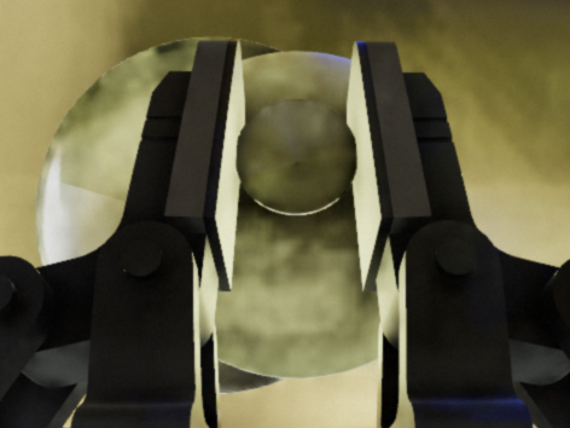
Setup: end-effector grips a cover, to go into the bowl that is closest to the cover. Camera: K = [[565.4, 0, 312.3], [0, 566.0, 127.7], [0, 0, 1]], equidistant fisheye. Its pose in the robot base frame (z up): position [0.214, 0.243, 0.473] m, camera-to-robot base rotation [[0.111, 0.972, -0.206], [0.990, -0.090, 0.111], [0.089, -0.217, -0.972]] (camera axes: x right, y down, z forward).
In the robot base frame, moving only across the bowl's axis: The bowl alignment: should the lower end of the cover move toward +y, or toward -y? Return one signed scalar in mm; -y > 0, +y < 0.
21.5
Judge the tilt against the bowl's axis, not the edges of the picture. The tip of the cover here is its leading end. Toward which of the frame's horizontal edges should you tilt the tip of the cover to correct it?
Toward the top edge
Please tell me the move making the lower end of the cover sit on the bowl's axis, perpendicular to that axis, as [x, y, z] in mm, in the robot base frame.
[-1.2, -21.5, 0.0]
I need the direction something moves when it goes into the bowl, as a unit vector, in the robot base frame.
[0.00, 0.00, -1.00]
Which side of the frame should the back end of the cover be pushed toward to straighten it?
Right
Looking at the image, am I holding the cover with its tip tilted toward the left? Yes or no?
No
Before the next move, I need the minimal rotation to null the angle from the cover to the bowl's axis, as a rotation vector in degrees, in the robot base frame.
[-3, 12, 0]
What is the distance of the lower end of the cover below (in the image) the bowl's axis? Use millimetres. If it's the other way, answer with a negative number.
-1.2
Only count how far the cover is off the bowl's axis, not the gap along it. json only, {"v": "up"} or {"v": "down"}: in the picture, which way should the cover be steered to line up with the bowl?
{"v": "down"}
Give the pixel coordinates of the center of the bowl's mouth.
(204, 212)
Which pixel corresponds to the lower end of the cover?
(297, 202)
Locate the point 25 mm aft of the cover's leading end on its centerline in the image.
(296, 161)
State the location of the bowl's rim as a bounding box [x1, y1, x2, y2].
[44, 49, 374, 381]
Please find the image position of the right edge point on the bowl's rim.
(375, 213)
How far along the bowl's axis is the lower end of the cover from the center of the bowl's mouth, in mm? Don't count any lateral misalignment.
Unclear when looking along the axis: about 9 to 24 mm. A side view would settle it.
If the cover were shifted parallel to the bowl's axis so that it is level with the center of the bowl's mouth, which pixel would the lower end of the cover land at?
(293, 208)
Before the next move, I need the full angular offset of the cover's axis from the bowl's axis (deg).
12.2°
